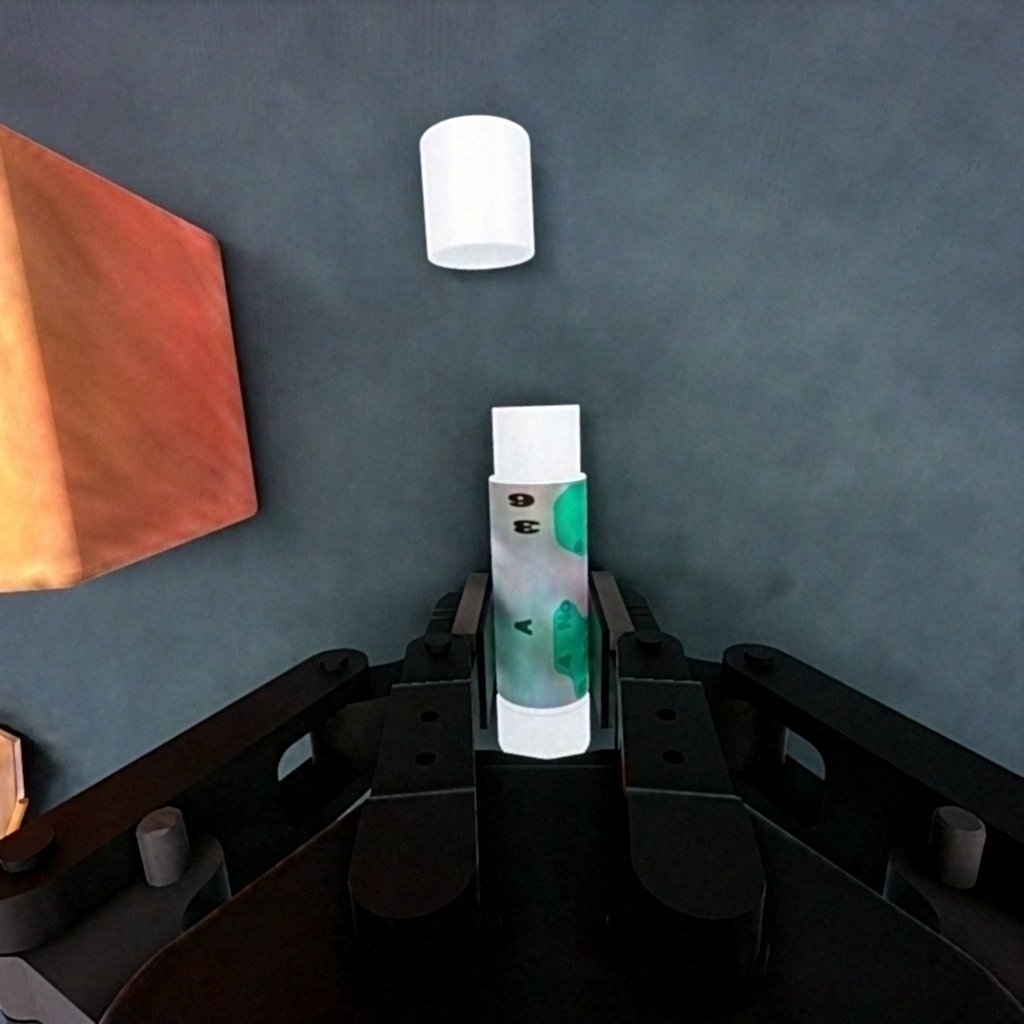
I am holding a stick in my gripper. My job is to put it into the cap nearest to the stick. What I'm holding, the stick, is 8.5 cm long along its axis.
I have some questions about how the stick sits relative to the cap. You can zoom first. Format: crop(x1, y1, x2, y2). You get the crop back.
crop(220, 190, 840, 810)
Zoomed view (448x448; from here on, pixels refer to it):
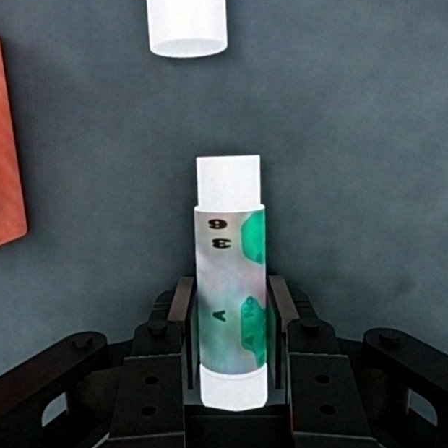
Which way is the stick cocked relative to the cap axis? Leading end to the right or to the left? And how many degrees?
1° right
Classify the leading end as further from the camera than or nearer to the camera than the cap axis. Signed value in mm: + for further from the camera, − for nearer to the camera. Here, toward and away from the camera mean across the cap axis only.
1.5
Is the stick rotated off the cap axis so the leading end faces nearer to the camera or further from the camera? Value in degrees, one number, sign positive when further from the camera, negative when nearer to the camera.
0
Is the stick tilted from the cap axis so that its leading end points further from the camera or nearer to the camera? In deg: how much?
0°
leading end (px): [228, 156]
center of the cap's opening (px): [188, 48]
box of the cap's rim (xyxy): [155, 39, 221, 56]
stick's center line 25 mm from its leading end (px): [229, 232]
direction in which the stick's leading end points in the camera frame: [-0.03, -0.98, -0.17]
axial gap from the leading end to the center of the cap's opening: 33.3 mm
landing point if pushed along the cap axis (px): [223, 47]
